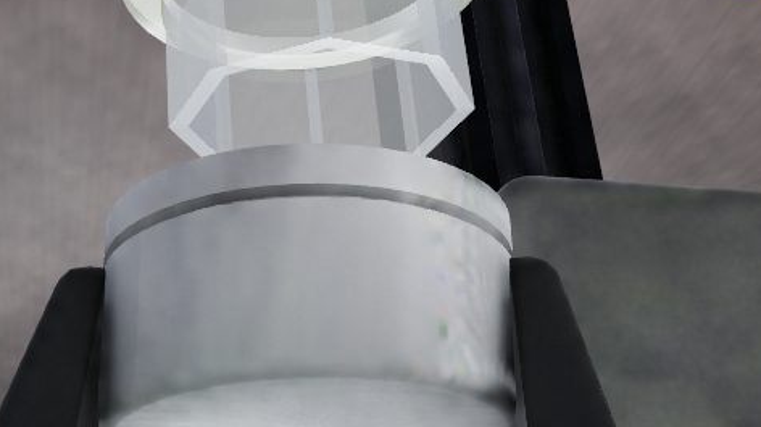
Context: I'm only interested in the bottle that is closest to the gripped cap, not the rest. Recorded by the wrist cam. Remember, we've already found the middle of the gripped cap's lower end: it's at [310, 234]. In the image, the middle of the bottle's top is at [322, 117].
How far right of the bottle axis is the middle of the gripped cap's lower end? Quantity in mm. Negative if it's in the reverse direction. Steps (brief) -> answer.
Leading end at [310, 234], bottle at [322, 117]
Gap along the axis ≈ 10.2 mm
Pushed straight on, it lands at [300, 118]
Its miss has a component of 21.9 px left
Scale that way ≈ 12.4 px/mm
Offset = 21.9 / 12.4 = 1.8 mm
Answer: -1.8

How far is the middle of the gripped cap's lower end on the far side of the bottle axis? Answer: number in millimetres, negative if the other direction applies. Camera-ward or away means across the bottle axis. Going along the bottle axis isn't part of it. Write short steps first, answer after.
Leading end at [310, 234], bottle at [322, 117]
Gap along the axis ≈ 10.2 mm
Pushed straight on, it lands at [300, 118]
Its miss has a component of 0.8 px toward the camera
Scale that way ≈ 5.85 px/mm
Offset = 0.8 / 5.85 = 0.1 mm
Answer: -0.1

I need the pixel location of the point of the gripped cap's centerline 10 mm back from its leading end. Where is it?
[311, 359]

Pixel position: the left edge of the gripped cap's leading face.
[108, 240]
